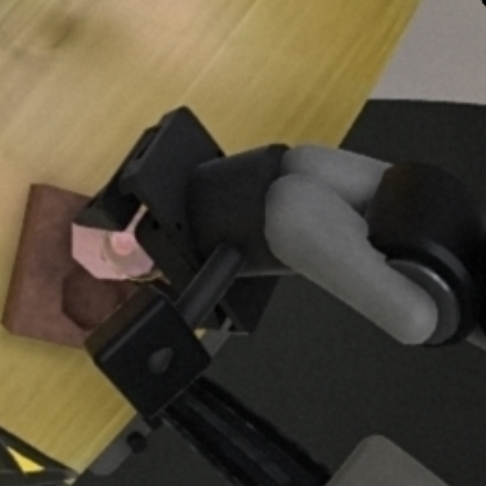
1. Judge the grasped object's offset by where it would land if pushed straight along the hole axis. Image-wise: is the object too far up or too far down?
Too far up
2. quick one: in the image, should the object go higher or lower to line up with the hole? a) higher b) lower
b
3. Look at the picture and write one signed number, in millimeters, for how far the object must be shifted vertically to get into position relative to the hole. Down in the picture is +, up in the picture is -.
+36.9 mm
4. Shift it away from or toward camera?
Away
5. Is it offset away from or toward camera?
Toward
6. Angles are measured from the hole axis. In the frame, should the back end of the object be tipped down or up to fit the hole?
down
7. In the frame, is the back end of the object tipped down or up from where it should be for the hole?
up
